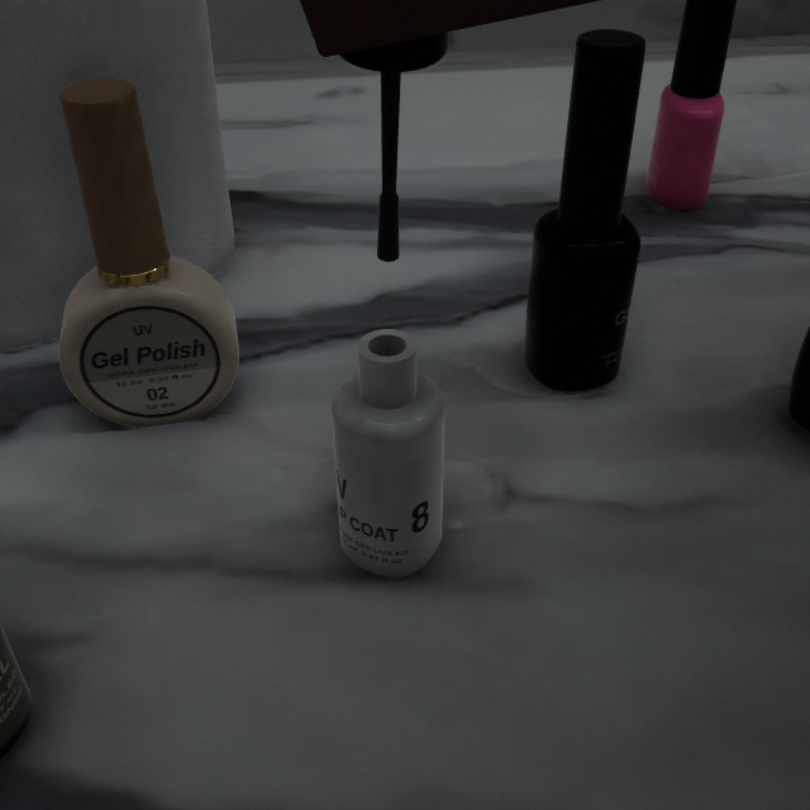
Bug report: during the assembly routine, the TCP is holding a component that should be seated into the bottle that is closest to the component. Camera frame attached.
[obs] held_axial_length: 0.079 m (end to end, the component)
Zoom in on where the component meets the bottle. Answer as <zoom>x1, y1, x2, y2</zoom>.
<zoom>230, 0, 610, 380</zoom>
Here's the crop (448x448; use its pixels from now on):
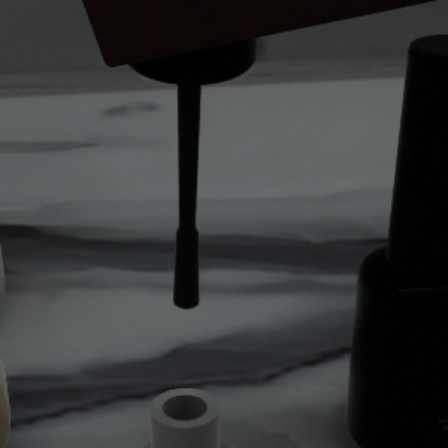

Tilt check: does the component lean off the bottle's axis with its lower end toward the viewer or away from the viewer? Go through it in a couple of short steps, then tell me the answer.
If it were straight, the component would be seen about 61° from end-on
It's seen about 54° from end-on
Its upper end leans 61 - 54 = 7° toward the viewer, so its lower end points away from the viewer
Final answer: Away

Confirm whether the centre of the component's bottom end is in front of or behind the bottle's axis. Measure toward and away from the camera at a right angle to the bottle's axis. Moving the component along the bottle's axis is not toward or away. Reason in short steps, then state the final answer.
Lower end at [186, 301], bottle at [184, 407]
Gap along the axis ≈ 18.0 mm
Pushed straight in, it lands at [188, 400]
Its miss has a component of 7.0 px away from the viewer
Scale that way ≈ 3.54 px/mm
Offset = 7.0 / 3.54 = 2.0 mm
Final answer: Behind
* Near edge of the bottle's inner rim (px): [185, 420]
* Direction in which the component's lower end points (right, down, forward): [-0.02, 0.71, 0.71]
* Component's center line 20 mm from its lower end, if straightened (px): [183, 173]
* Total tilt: 7°
